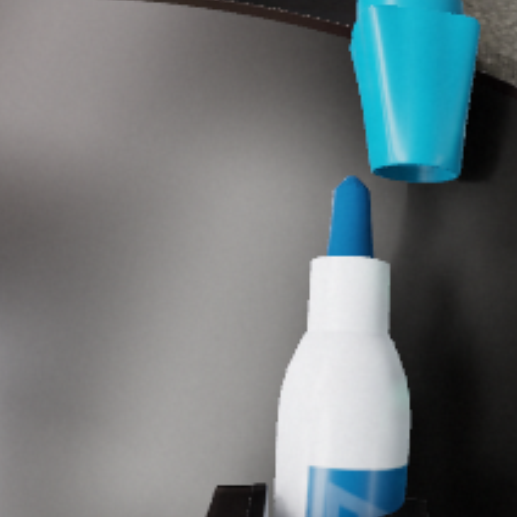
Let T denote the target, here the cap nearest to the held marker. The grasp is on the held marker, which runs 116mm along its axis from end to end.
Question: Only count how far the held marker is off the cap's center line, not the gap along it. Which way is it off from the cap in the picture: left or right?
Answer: Left
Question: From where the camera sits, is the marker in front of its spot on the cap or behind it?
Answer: in front
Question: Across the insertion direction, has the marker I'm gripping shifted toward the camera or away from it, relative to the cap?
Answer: It has shifted toward the camera.
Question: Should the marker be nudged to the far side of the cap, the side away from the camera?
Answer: Yes
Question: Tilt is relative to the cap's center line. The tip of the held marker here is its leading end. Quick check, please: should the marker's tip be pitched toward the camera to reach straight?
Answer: Yes
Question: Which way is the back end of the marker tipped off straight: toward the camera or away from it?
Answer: The back end is tipped toward the camera.
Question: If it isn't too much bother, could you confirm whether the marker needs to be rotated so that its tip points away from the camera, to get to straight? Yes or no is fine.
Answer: No
